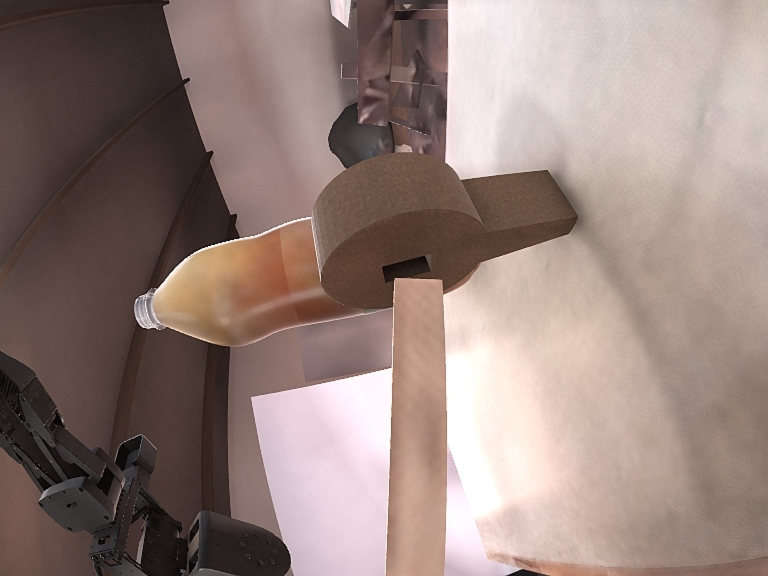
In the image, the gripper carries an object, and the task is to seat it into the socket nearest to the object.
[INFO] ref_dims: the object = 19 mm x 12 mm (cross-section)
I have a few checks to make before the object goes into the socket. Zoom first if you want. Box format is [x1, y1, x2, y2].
[260, 140, 580, 460]
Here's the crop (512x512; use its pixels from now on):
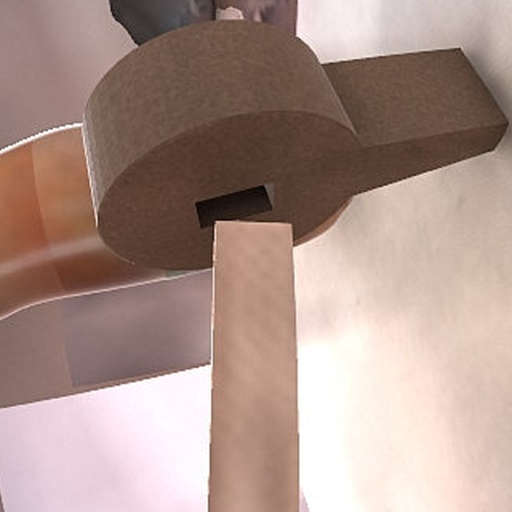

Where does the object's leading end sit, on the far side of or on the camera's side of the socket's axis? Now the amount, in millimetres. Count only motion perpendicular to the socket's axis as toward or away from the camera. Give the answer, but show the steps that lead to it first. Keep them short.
Leading end at (251, 233), socket at (236, 206)
Gap along the axis ≈ 15.2 mm
Pushed straight in, it lands at (236, 185)
Its miss has a component of 19.5 px towards the camera
Scale that way ≈ 1.81 px/mm
Offset = 19.5 / 1.81 = 10.8 mm
Answer: 10.8 mm to the camera's side

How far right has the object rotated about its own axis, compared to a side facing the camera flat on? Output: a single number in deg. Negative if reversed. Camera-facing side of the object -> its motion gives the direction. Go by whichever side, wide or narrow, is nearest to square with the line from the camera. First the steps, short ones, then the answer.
Across its leading end, its midline runs from (214, 232) to (288, 235)
Square to the camera, that would run from (214, 234) to (288, 233)
So it's rolled about 6° right
Answer: +6

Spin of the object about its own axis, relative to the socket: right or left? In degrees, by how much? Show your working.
Across its leading end, its midline runs from (214, 232) to (288, 235)
Matched to the socket, that would run from (214, 234) to (288, 233)
So it's rolled about 7° right
Answer: 7° right

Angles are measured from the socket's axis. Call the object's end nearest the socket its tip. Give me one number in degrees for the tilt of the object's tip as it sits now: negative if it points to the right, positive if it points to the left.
-15°

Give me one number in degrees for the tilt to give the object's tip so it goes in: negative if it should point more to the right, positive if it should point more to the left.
+15°

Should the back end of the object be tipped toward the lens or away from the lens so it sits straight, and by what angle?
Away from the lens, 4°
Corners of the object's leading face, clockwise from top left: (215, 220), (291, 223), (284, 246), (214, 243)
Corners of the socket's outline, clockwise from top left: (194, 202), (273, 182), (273, 209), (200, 229)
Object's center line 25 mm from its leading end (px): (252, 325)
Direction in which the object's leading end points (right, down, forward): [0.03, -0.87, 0.48]
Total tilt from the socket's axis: 15°
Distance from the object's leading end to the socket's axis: 10.9 mm
